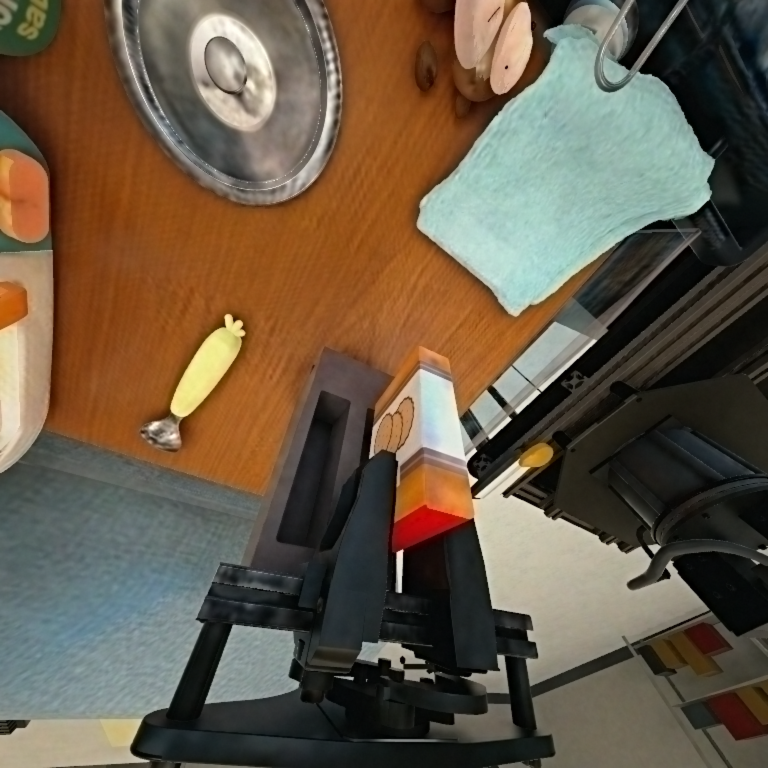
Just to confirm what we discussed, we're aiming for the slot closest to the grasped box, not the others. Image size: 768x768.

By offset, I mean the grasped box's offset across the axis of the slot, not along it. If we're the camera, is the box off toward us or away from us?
away from us
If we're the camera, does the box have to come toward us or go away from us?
toward us
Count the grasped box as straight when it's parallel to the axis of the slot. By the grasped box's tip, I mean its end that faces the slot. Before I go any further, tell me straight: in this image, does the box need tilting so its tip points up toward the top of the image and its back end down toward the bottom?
Yes
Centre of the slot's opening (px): (375,471)
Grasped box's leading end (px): (384,465)
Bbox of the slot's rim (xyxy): [346, 407, 393, 561]
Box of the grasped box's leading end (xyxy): [357, 403, 401, 553]
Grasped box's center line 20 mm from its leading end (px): (404,445)
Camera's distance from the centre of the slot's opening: 13.8 cm
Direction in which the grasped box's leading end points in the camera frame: [-0.43, 0.62, 0.65]
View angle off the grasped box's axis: 36°
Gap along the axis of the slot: 7 mm
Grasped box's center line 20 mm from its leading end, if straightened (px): (406,448)
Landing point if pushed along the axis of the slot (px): (377,469)
